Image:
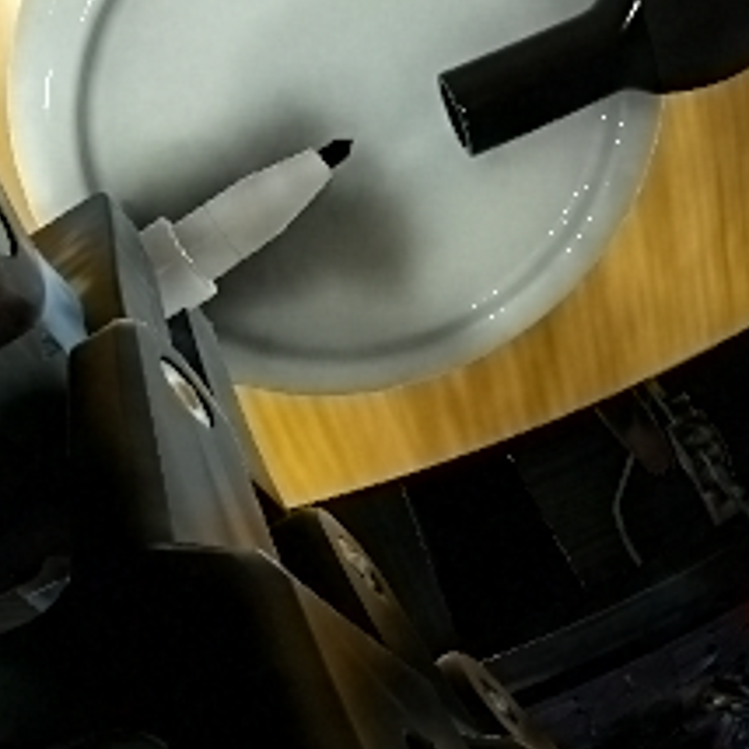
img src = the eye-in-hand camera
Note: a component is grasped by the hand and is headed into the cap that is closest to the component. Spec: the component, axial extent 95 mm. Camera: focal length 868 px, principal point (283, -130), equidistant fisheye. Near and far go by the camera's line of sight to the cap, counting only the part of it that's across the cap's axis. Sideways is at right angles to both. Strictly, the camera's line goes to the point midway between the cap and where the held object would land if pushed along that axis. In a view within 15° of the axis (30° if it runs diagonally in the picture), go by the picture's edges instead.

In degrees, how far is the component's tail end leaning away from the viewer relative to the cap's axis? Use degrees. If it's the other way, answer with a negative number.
-5.0
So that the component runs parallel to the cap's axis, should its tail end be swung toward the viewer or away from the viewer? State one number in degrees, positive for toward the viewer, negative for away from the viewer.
-5.0
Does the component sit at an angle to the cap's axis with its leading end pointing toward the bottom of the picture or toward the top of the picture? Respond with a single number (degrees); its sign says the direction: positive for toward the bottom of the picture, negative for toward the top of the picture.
-15.7
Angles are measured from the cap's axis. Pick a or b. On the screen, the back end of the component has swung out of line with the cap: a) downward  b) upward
a
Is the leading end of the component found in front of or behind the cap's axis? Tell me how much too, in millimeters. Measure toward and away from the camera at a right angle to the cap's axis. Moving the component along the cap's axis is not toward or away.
Can't tell exactly from this view: somewhere between 6.0 mm in front and 5.0 mm behind. I'd look again from closer, or from another side.
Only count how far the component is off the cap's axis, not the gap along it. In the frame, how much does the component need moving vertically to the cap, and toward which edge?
1.7 mm, toward the bottom edge
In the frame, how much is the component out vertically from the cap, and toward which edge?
1.7 mm, toward the top edge
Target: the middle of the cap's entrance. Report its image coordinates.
(454, 116)
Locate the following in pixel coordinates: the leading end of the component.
(353, 139)
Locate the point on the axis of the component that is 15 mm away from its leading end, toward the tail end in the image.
(237, 222)
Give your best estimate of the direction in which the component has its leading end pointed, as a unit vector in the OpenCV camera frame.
[0.81, -0.54, 0.23]
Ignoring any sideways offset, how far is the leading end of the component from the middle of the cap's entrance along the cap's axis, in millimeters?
10.9 mm
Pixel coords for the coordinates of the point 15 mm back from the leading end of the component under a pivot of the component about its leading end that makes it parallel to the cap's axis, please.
(220, 188)
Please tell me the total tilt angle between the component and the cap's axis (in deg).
16.5
